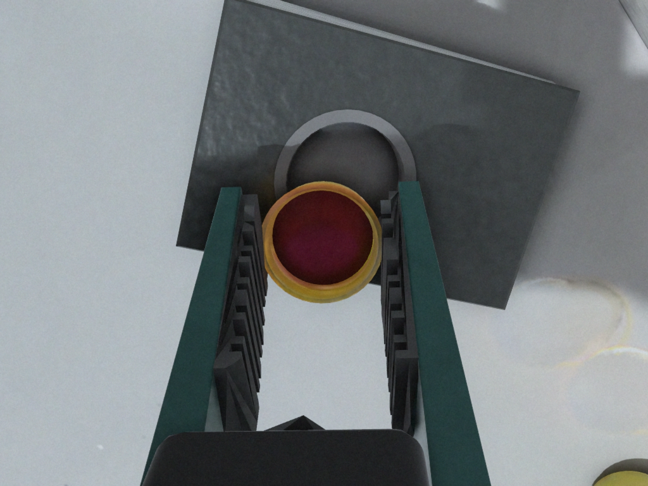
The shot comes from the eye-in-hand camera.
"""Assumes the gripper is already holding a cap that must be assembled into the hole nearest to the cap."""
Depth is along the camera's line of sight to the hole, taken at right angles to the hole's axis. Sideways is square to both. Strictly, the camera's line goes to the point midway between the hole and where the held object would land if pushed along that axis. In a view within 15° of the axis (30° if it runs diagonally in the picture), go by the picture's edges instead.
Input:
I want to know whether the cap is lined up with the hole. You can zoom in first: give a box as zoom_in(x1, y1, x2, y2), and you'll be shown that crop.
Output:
zoom_in(140, 30, 470, 360)
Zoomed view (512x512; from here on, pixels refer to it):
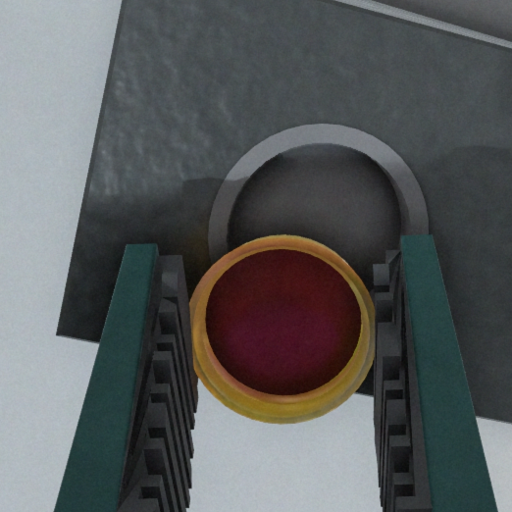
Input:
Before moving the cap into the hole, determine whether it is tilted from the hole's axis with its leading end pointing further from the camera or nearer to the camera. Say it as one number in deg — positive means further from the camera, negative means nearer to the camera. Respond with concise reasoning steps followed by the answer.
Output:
Leading end at [284, 316]
10 mm back along its center line: [281, 333]
If it were straight, that would be at [293, 336]
The difference has a component of 8.4 px nearer to the camera
At about 6.78 px/mm, that's 8.4 / 6.78 = 1.2 mm
Its tail end leans asin(1.2 / 10) = 7° that way, so its leading end points further from the camera
Final answer: +7
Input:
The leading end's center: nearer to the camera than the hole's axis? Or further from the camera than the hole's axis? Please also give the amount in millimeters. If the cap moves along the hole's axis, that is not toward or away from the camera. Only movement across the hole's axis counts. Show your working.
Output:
Leading end at [284, 316], hole at [319, 236]
Gap along the axis ≈ 4.0 mm
Pushed straight in, it lands at [280, 308]
Its miss has a component of 41.9 px further from the camera
Scale that way ≈ 6.34 px/mm
Offset = 41.9 / 6.34 = 6.6 mm
Final answer: 6.6 mm further
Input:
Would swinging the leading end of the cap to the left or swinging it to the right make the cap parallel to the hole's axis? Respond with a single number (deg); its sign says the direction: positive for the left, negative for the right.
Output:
+7
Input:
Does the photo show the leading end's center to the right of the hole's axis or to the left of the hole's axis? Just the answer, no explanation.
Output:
Left
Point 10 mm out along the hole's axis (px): [331, 251]
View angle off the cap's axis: 14 degrees
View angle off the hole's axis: 15 degrees
